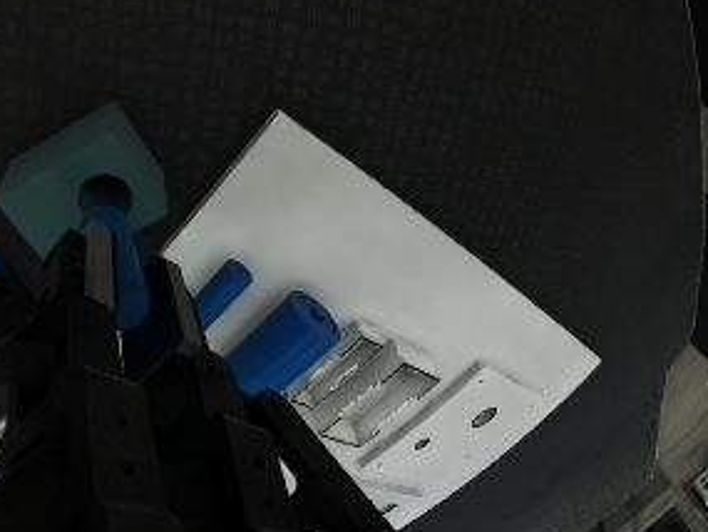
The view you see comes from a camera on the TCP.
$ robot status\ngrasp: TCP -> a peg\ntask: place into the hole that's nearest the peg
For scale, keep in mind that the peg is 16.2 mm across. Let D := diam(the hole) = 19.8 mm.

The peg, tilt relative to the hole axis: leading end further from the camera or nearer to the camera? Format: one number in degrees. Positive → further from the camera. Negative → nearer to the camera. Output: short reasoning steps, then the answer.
If it were straight, the peg would be seen about 32° from end-on
It's seen about 26° from end-on
Its back end leans 32 - 26 = 6° nearer to the camera, so its leading end points further from the camera
Answer: 6
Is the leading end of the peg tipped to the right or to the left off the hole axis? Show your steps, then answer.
Leading end at [103, 226]
30 mm back along its center line: [112, 270]
If it were straight, that would be at [99, 280]
The difference has a component of 12.9 px to the right
At about 3.47 px/mm, that's 12.9 / 3.47 = 3.7 mm
Its back end leans asin(3.7 / 30) = 7° that way, so its leading end points to the left
Answer: Left
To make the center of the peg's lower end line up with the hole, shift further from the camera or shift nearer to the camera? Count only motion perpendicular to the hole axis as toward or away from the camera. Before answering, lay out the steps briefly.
Leading end at [103, 226], hole at [105, 199]
Gap along the axis ≈ 11.8 mm
Pushed straight in, it lands at [104, 208]
Its miss has a component of 9.6 px further from the camera
Scale that way ≈ 2.42 px/mm
Offset = 9.6 / 2.42 = 4.0 mm
Answer: Nearer
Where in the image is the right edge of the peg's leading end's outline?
[127, 227]
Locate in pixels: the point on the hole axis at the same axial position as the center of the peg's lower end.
[103, 216]
